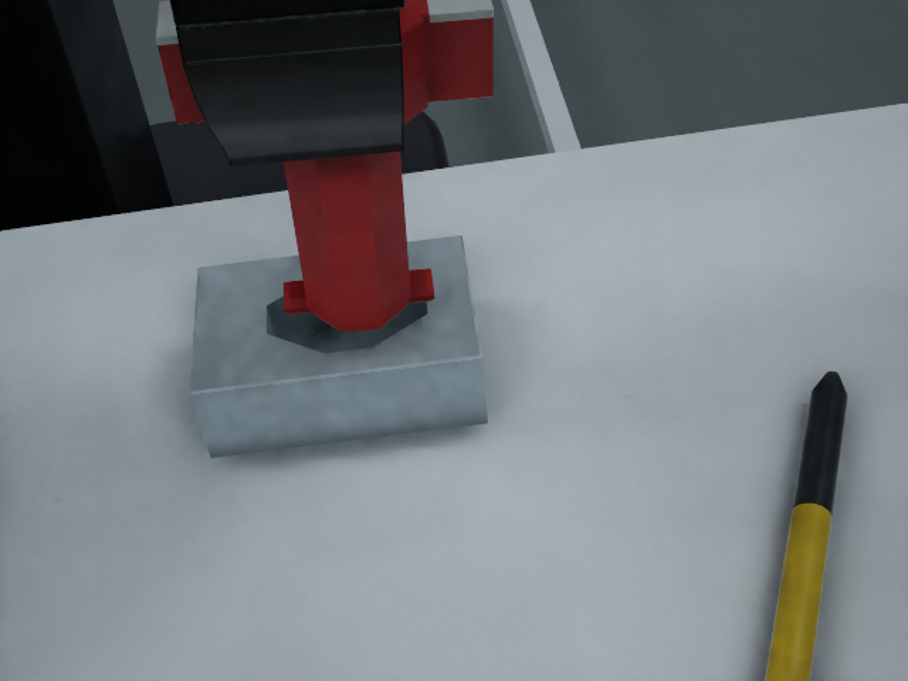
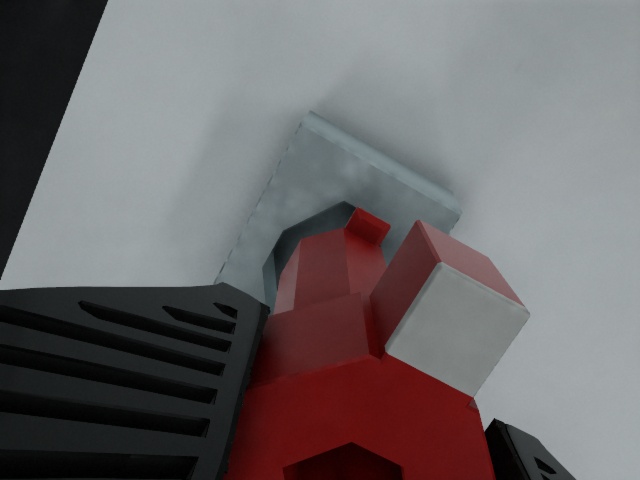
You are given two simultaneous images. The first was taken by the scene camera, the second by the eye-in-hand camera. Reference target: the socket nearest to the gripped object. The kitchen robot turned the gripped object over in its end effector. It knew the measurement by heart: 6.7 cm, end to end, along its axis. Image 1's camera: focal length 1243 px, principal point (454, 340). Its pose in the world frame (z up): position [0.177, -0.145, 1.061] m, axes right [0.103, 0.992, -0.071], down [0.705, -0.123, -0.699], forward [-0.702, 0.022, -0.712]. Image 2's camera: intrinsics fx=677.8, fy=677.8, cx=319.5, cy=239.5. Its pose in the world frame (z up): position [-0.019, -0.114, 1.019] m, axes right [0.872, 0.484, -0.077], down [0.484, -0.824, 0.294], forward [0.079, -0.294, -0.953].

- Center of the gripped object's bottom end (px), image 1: (359, 298)
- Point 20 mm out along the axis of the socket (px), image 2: (313, 315)
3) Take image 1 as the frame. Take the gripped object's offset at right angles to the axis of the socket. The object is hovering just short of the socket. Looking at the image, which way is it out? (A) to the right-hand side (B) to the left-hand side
A
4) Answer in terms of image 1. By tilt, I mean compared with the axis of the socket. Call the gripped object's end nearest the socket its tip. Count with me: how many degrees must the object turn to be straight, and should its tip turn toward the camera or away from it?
4 degrees, toward the camera.
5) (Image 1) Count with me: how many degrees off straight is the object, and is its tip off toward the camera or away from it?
4 degrees, away from the camera.
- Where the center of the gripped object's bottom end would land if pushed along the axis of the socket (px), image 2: (337, 268)
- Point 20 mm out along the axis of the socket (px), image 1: (332, 233)
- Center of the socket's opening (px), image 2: (321, 276)
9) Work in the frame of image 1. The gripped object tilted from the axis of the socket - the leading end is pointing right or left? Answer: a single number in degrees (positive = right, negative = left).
-2
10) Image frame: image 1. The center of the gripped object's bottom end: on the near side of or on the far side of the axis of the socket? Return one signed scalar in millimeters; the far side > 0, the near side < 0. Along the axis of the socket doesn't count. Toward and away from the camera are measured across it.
-2.1
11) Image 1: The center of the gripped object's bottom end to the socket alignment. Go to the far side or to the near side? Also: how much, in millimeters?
2.1 mm to the far side
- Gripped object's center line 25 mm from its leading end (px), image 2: (338, 328)
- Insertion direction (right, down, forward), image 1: [0.07, 0.70, 0.71]
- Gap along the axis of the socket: 4.3 mm
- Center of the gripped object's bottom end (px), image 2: (336, 275)
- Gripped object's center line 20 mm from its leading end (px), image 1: (350, 224)
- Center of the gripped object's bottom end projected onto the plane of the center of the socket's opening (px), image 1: (362, 314)
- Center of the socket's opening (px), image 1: (346, 309)
